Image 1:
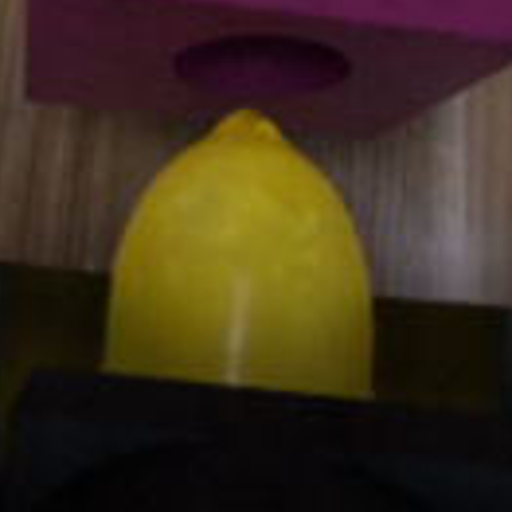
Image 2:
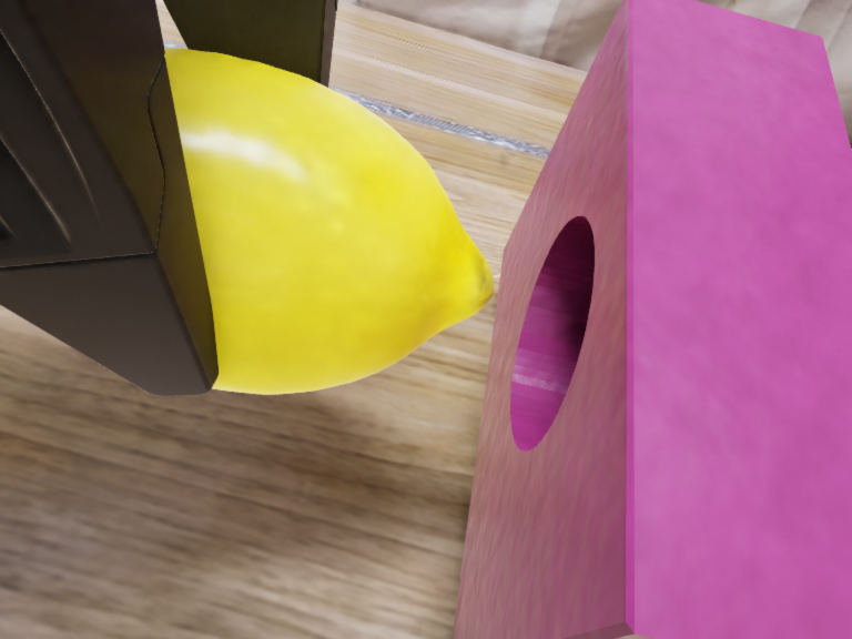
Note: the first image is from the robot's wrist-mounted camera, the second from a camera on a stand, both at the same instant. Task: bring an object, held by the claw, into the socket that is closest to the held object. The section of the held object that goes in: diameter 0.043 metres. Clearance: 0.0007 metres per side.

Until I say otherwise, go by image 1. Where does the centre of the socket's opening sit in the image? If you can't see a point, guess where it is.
[260, 70]
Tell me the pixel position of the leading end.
[247, 108]
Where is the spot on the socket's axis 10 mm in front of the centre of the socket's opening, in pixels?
[259, 107]
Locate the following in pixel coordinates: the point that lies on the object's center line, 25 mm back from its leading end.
[242, 212]
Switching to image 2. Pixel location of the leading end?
[493, 291]
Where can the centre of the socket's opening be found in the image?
[547, 332]
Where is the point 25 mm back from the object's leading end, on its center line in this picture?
[361, 259]
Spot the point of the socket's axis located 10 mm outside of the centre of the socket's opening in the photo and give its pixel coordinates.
[495, 320]
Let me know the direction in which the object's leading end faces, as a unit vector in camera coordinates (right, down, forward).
[0.97, 0.23, 0.03]
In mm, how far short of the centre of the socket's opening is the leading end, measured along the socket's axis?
11.6 mm
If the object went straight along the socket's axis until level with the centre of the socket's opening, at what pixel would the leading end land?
[554, 306]
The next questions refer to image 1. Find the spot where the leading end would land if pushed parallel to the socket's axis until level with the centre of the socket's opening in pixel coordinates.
[248, 63]
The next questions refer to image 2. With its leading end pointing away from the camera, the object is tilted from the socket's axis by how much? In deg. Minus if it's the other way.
-2.2
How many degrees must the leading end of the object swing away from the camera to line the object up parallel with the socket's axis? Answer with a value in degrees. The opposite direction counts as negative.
2.2
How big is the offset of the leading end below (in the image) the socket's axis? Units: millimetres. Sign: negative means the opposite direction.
-5.1
